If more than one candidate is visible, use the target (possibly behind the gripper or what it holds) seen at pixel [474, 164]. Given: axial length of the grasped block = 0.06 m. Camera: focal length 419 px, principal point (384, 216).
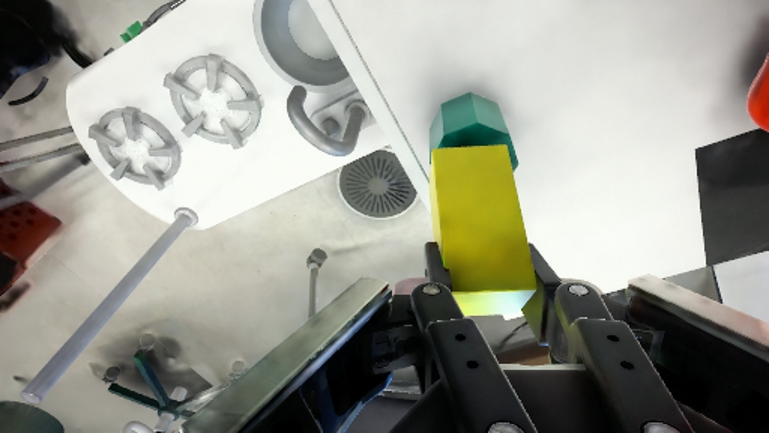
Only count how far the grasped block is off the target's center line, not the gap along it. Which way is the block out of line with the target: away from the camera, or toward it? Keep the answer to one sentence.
It is out of line toward the camera.
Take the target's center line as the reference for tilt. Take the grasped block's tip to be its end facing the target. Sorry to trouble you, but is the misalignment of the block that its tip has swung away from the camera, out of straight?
No
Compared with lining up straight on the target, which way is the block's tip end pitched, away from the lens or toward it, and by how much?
Toward the lens, 26.1°
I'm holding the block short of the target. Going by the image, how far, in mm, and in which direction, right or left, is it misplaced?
4.0 mm, left
